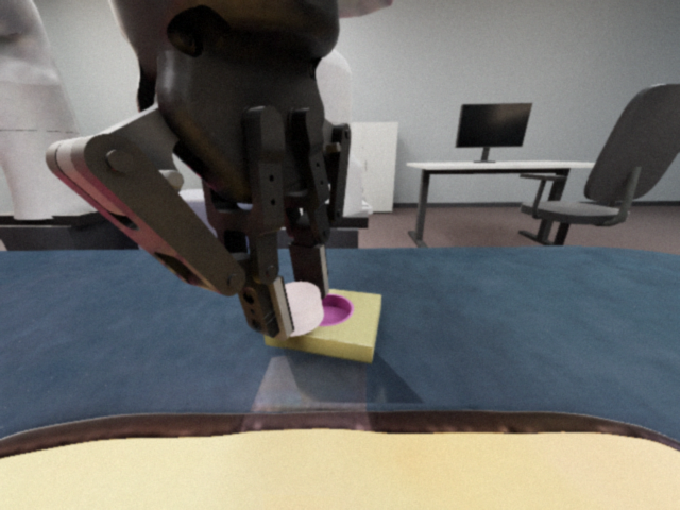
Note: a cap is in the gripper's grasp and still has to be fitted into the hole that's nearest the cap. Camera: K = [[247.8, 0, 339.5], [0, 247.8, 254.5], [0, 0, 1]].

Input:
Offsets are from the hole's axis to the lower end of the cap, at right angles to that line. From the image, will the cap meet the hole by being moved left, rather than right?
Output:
No
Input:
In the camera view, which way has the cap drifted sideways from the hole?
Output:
To the left
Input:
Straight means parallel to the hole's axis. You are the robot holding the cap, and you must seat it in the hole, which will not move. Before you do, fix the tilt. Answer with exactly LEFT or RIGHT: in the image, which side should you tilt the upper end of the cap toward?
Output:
RIGHT
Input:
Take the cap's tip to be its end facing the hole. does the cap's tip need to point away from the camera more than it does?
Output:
no
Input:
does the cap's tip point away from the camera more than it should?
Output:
yes
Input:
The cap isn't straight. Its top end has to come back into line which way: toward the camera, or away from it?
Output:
away
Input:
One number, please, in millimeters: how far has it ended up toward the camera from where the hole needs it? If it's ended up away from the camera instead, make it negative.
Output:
+11.6 mm
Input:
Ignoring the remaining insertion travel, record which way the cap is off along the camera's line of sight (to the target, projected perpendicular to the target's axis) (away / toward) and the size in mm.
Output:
Toward, 11.6 mm
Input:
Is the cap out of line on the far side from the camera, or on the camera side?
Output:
On the camera side, 11.6 mm.
